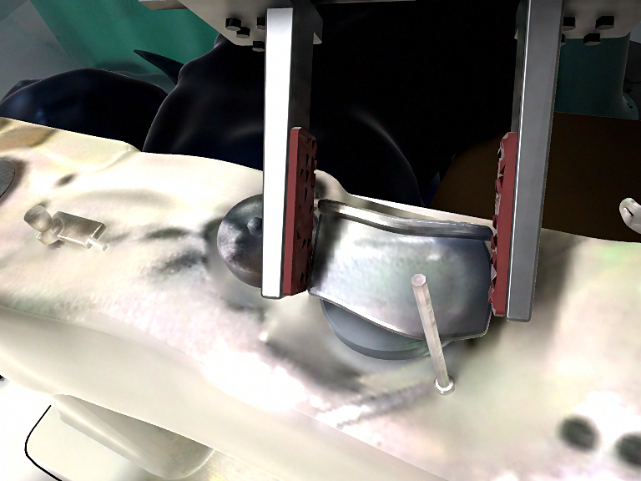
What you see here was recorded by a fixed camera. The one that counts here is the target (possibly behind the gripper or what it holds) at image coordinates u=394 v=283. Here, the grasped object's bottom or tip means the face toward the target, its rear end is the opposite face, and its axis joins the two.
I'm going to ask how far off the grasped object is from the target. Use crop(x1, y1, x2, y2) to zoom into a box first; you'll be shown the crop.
crop(230, 90, 530, 390)
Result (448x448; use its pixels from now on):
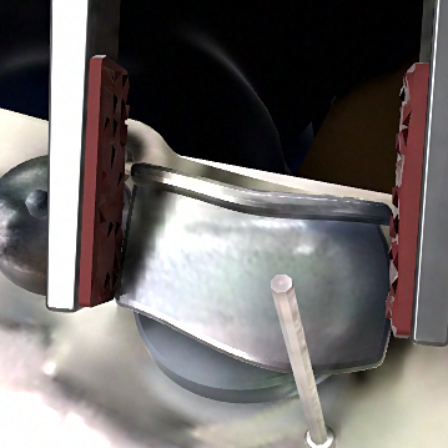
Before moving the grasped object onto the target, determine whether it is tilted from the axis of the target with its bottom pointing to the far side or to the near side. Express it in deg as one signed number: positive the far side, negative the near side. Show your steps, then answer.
Bottom at (245, 272)
10 mm back along its center line: (242, 245)
If it were straight, that would be at (236, 237)
The difference has a component of 8.8 px to the near side
At about 4.81 px/mm, that's 8.8 / 4.81 = 1.8 mm
Its rear end leans asin(1.8 / 10) = 10° that way, so its bottom points to the far side
=> 10
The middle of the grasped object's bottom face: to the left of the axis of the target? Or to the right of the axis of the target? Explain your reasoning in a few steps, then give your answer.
Bottom at (245, 272), target at (245, 288)
Gap along the axis ≈ 4.8 mm
Pushed straight on, it lands at (249, 287)
Its miss has a component of 4.2 px right
Scale that way ≈ 5.67 px/mm
Offset = 4.2 / 5.67 = 0.7 mm
=> Right
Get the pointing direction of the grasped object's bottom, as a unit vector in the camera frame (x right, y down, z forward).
[0.17, 0.48, 0.86]
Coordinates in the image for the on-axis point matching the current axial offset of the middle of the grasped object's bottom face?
(241, 272)
